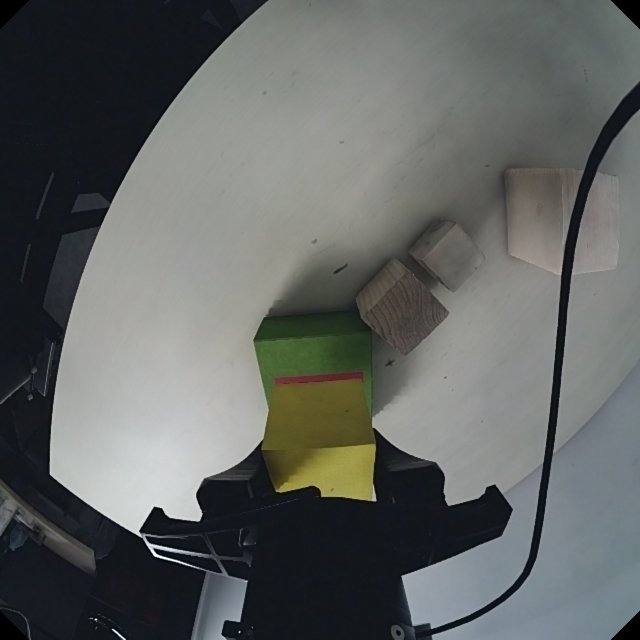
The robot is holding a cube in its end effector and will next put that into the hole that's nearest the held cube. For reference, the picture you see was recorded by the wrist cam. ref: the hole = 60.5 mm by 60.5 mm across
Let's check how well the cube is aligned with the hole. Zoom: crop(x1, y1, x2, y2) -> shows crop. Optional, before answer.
crop(170, 210, 450, 490)
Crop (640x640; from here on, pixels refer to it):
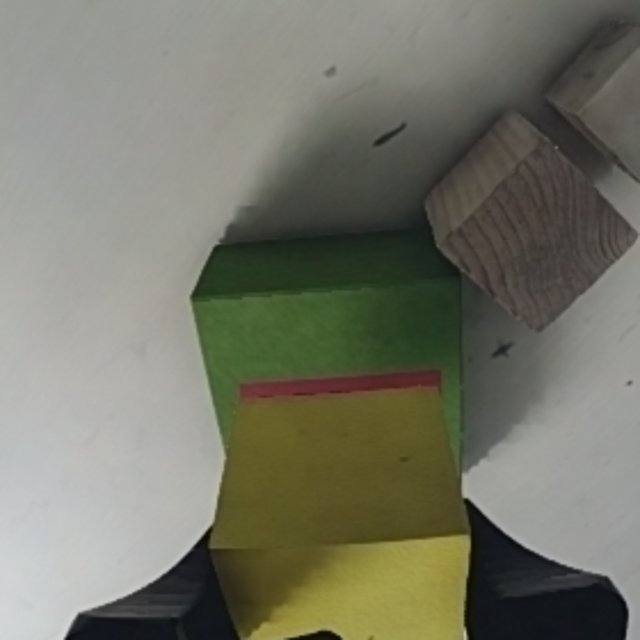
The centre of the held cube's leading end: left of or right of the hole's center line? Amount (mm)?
left, 1.3 mm
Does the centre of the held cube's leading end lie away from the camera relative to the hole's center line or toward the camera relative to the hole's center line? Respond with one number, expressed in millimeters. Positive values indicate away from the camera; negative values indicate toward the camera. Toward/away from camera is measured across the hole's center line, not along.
-24.5
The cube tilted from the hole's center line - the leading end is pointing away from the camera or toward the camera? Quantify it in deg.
0°
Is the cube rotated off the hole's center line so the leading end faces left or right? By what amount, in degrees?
left, 1°
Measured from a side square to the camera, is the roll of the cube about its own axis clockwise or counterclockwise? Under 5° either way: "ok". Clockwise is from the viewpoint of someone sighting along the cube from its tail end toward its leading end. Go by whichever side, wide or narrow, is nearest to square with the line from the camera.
ok
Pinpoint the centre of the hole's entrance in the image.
(347, 455)
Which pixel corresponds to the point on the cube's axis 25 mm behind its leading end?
(345, 523)
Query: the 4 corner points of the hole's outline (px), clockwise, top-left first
(256, 396), (424, 384), (428, 506), (279, 515)
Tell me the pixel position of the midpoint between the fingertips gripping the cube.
(346, 543)
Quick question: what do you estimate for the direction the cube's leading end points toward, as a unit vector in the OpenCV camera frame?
[-0.02, -0.39, 0.92]
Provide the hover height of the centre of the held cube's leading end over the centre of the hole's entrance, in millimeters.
35.4 mm
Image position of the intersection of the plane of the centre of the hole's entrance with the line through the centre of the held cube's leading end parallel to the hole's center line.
(344, 404)
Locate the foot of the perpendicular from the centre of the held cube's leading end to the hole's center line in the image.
(347, 521)
